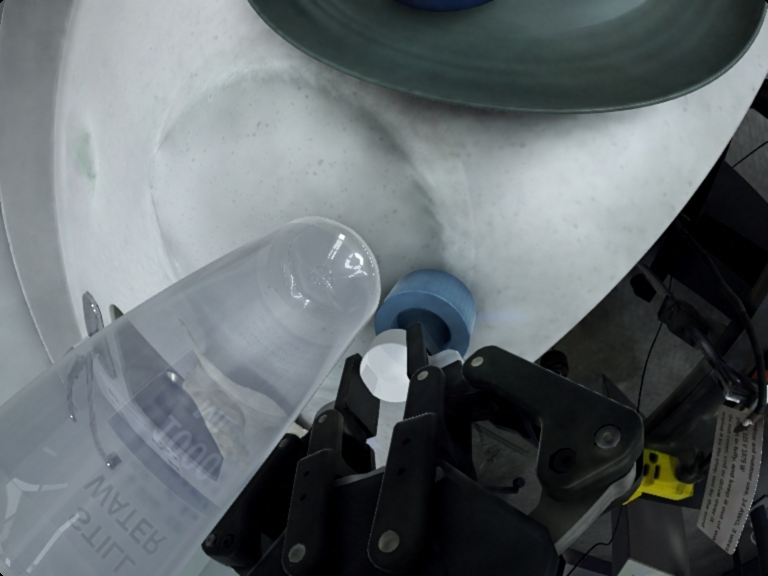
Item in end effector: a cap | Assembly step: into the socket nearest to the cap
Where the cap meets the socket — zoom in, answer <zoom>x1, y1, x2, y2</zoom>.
<zoom>340, 270, 510, 440</zoom>
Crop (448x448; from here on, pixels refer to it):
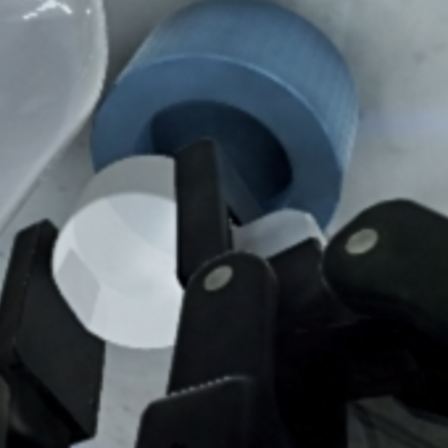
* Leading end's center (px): [152, 231]
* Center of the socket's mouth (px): [211, 172]
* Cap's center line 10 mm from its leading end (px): [145, 254]
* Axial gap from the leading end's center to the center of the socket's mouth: 9.4 mm
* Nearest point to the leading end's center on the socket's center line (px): [197, 202]
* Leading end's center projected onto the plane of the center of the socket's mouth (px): [167, 201]
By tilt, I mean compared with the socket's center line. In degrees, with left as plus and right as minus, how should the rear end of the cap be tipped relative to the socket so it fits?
+5°
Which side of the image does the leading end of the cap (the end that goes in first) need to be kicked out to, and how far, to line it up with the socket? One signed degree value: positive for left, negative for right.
-5°
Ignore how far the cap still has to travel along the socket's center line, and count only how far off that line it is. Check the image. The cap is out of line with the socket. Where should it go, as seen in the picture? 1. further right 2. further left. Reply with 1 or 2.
1
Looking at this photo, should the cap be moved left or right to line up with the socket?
It should be moved right.
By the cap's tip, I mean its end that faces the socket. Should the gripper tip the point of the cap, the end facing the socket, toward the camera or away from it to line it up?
Toward the camera
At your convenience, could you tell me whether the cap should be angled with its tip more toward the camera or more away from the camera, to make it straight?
Toward
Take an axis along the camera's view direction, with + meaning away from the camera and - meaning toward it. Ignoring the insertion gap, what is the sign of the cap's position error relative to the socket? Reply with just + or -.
+
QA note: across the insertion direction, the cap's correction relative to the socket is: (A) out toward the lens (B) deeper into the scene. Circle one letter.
A
